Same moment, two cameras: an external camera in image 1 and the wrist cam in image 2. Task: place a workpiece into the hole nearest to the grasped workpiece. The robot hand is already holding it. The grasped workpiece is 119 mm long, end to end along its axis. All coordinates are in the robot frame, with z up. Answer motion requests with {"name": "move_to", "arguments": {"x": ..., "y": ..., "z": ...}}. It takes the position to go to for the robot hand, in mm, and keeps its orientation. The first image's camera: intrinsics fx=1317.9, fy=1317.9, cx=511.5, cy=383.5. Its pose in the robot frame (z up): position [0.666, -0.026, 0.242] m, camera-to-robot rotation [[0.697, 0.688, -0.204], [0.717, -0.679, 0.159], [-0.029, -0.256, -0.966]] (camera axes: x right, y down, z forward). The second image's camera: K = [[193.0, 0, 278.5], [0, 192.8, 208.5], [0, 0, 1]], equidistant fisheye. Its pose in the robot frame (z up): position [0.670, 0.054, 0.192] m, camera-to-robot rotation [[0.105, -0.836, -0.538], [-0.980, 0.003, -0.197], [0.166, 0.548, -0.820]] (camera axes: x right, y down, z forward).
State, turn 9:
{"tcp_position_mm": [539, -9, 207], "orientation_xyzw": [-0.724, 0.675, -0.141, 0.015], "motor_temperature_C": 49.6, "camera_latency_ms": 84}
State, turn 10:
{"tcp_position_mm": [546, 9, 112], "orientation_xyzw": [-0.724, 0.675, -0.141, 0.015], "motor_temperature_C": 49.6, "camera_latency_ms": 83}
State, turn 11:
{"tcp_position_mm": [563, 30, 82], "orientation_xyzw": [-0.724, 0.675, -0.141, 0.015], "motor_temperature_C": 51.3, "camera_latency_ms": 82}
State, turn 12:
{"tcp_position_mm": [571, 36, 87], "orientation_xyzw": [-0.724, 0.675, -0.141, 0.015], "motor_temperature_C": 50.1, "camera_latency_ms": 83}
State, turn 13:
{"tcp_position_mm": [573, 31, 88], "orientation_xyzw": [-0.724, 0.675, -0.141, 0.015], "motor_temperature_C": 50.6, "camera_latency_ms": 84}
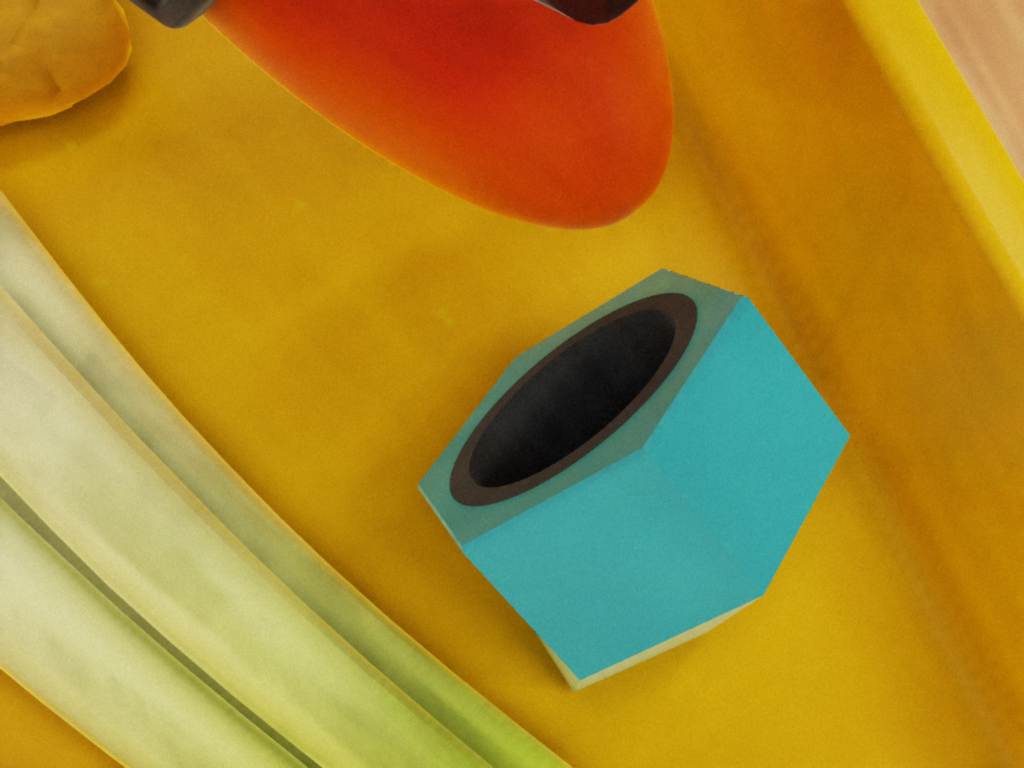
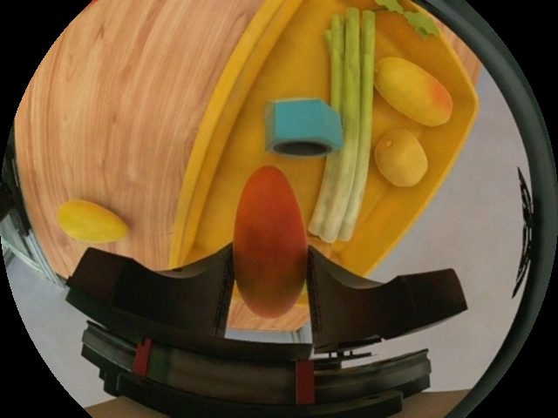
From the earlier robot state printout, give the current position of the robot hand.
[573, 31, 88]
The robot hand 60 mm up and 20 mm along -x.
{"name": "move_to", "arguments": {"x": 553, "y": 31, "z": 148}}
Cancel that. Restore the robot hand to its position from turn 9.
{"name": "move_to", "arguments": {"x": 539, "y": -9, "z": 207}}
